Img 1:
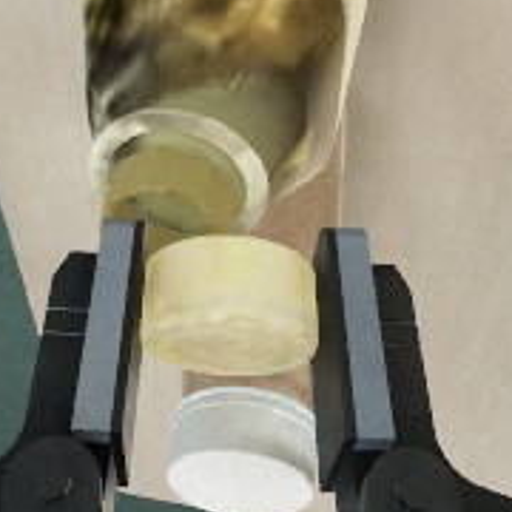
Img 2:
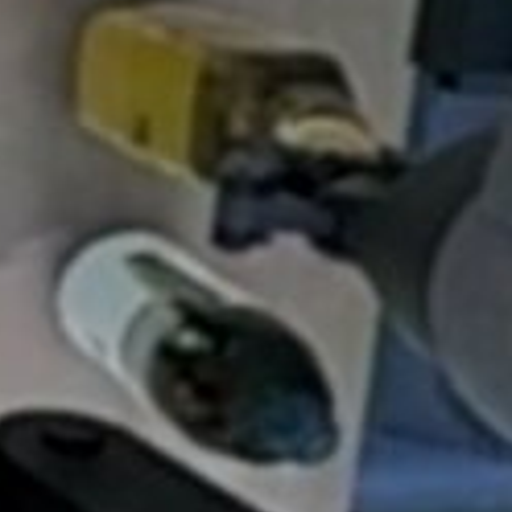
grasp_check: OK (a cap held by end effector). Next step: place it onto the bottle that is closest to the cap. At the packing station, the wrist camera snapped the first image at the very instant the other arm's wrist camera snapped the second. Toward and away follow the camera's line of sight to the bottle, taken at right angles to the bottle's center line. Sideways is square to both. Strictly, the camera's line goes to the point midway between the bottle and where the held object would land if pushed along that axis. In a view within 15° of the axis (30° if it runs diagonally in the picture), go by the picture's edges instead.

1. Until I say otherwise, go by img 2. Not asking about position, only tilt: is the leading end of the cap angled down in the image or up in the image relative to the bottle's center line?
Down
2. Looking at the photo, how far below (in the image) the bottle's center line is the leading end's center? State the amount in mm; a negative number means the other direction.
5.8
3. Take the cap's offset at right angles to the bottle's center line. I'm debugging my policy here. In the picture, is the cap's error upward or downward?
Downward
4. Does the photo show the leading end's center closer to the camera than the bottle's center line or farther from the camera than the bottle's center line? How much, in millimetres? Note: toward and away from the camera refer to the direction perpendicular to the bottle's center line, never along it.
12.3 mm closer
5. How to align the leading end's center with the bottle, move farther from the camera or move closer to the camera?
Farther
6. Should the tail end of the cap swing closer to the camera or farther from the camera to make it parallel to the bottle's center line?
Farther
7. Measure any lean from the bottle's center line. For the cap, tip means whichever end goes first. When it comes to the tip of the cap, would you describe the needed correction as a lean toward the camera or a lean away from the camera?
Toward
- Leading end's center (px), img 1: (228, 272)
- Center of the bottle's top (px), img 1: (162, 234)
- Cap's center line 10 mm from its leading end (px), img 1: (226, 326)
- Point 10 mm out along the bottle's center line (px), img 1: (148, 275)
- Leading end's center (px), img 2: (317, 158)
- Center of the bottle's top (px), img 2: (343, 151)
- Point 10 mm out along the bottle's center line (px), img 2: (361, 158)
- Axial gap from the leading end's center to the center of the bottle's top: 6.8 mm
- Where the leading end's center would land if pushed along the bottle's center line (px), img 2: (306, 153)
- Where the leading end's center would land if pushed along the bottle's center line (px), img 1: (235, 244)
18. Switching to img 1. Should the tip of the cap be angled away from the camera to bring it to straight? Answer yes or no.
yes
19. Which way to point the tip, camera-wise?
Away from the camera.
